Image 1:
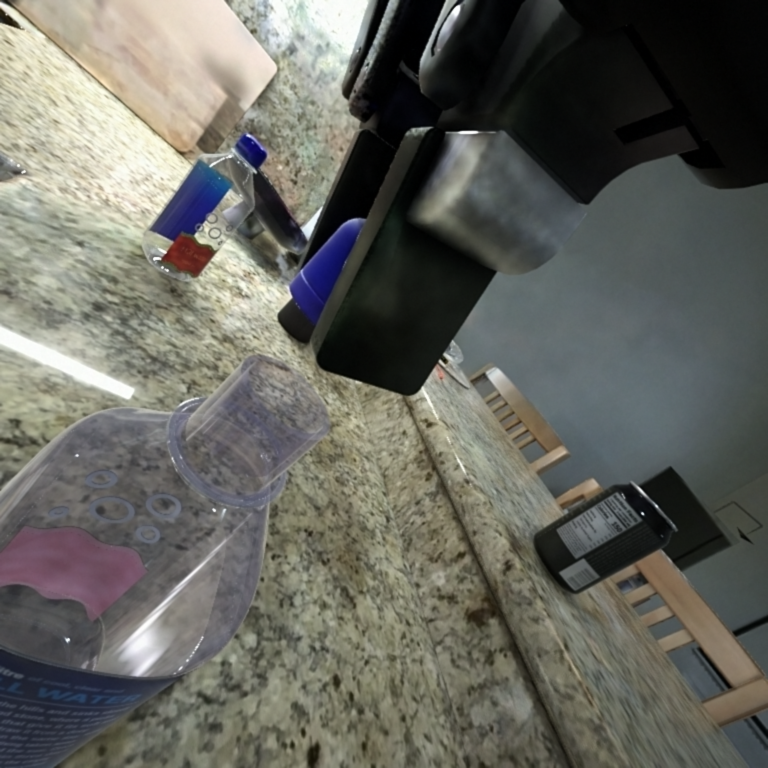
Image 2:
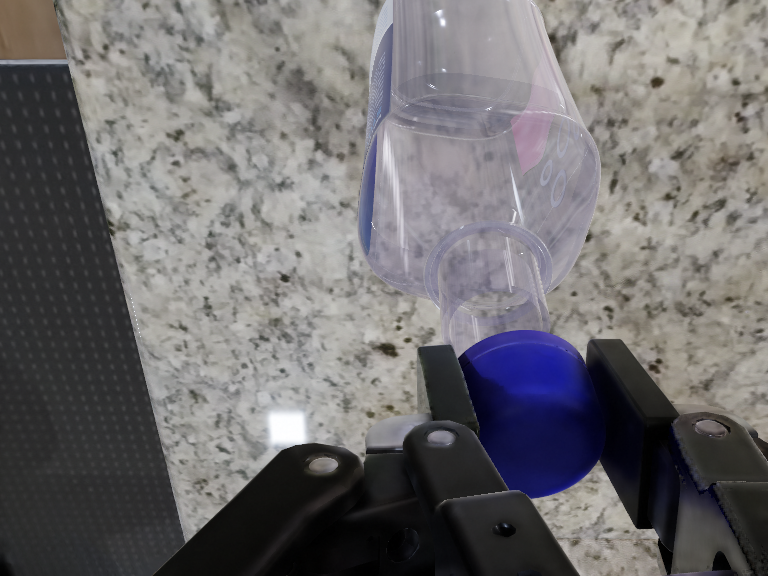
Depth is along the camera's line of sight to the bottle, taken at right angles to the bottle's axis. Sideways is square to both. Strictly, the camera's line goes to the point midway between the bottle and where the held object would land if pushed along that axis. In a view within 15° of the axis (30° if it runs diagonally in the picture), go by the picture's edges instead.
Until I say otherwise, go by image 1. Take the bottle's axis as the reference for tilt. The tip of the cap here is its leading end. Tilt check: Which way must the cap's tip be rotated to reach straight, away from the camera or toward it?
The tip must be rotated 3° away from the camera.

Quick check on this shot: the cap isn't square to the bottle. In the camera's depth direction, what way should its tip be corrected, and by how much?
Away from the camera, 3°

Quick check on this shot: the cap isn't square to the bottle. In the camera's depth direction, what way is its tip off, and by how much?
Toward the camera, 3°

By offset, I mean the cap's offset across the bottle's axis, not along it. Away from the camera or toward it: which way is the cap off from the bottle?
away

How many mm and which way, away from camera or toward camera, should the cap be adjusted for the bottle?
1.9 mm toward the camera.

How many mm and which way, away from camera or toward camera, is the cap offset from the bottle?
1.9 mm away from the camera.

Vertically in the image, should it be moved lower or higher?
Lower

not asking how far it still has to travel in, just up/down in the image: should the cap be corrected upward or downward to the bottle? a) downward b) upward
a

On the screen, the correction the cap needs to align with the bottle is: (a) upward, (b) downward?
(b) downward

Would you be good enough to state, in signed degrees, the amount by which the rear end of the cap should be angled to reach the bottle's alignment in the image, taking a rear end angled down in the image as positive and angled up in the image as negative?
+3°

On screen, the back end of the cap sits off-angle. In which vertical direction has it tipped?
Up
